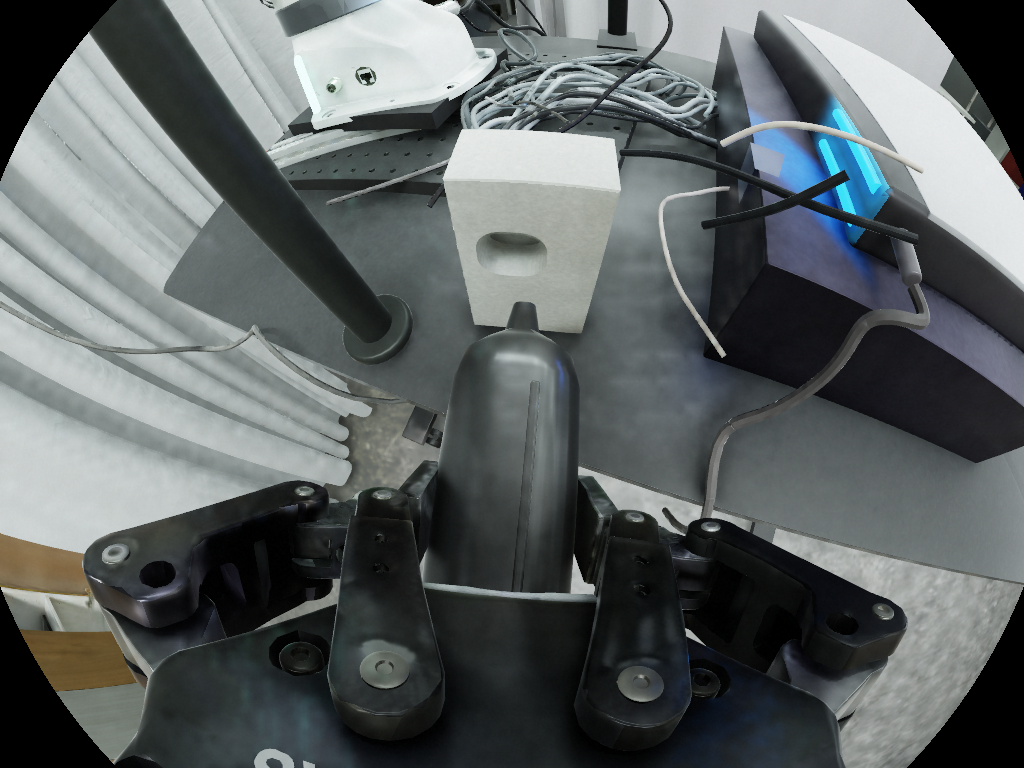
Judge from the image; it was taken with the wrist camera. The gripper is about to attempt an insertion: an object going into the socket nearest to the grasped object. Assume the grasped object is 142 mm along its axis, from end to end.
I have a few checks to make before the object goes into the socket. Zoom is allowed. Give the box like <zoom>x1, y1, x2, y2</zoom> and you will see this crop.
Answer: <zoom>260, 80, 740, 560</zoom>
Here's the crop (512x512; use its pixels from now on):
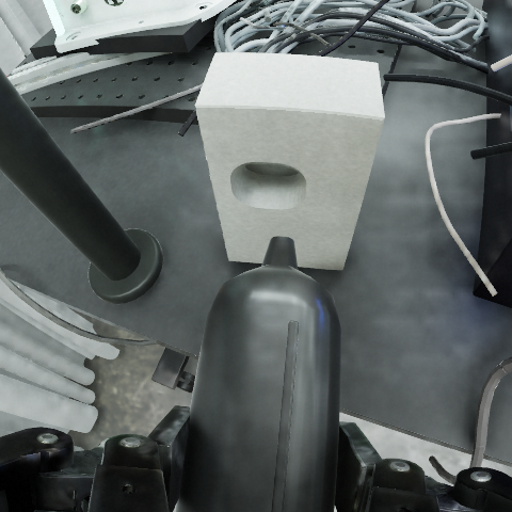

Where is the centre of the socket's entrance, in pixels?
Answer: [268, 187]

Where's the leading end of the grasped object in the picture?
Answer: [282, 243]

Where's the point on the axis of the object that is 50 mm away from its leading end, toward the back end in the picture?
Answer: [270, 368]

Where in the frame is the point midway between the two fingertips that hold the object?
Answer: [261, 442]

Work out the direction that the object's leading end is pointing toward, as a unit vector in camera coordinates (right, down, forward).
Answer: [0.09, -0.91, 0.39]

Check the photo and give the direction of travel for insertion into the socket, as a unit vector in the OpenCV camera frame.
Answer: [0.11, -0.93, 0.35]

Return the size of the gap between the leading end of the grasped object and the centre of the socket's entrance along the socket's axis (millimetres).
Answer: 29.0 mm

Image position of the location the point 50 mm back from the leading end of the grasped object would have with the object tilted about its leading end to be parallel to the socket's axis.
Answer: [267, 369]

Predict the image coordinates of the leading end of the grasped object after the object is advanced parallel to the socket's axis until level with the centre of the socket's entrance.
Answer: [288, 185]

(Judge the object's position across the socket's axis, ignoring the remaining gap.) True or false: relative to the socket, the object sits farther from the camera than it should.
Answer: False

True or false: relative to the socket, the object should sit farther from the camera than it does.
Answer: True

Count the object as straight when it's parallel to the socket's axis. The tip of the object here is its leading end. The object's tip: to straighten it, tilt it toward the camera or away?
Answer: Toward, by 3°.

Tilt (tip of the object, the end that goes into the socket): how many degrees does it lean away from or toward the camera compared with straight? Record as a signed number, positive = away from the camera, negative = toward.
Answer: 3°

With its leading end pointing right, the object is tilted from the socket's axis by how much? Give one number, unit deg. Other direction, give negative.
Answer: -1

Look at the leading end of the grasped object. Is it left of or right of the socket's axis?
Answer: Right
